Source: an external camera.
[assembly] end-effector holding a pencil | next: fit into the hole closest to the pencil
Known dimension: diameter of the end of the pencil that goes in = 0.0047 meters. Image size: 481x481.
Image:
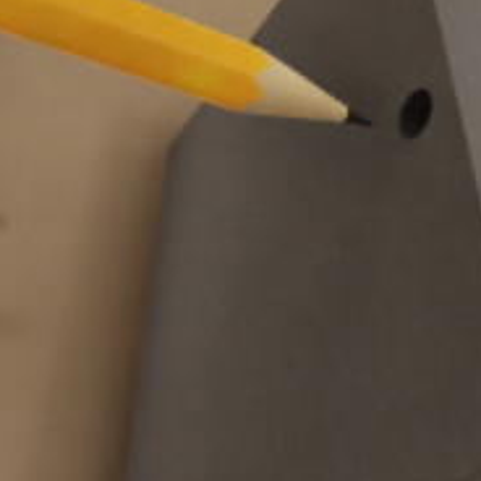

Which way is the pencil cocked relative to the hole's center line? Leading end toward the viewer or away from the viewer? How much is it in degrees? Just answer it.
1° toward

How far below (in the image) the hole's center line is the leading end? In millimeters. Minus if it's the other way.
+3

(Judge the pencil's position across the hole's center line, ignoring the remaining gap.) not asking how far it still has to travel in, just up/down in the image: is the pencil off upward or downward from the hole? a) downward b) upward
a
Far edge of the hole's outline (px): (401, 109)
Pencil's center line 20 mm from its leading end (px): (211, 67)
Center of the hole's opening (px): (414, 114)

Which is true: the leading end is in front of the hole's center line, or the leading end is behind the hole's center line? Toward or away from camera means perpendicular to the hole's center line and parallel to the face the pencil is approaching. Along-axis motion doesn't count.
Behind
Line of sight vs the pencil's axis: 61°
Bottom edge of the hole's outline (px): (405, 139)
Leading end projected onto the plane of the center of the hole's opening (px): (392, 132)
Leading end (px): (373, 125)
